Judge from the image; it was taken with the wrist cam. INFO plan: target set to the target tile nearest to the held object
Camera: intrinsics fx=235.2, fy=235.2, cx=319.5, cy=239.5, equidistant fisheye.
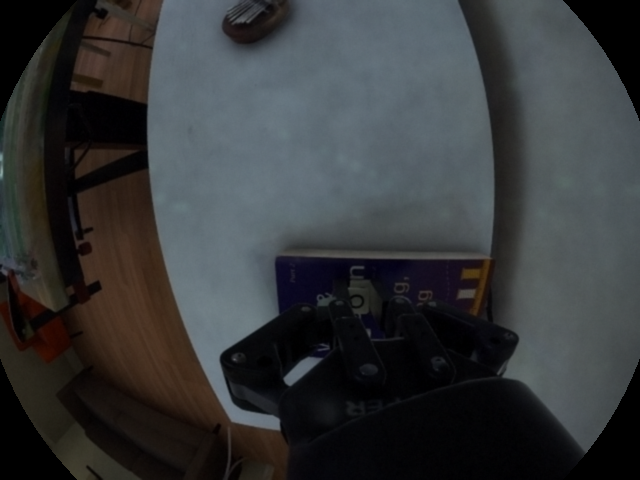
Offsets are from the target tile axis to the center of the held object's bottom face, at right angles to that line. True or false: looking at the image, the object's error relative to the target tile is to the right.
False

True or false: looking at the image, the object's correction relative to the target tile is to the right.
True

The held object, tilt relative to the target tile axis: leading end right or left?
left

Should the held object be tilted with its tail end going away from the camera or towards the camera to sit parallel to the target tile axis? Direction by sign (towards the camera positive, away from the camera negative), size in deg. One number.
-16

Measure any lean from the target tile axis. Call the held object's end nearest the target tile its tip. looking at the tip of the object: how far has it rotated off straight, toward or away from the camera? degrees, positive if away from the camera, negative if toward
+16°

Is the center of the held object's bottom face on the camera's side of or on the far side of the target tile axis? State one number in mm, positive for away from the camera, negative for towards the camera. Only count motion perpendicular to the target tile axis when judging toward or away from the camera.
1

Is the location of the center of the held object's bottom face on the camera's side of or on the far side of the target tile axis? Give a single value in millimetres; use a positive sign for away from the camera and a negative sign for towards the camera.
1
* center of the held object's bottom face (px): x=355, y=300
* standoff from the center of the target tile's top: 9 mm
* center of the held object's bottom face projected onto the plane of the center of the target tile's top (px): x=355, y=294
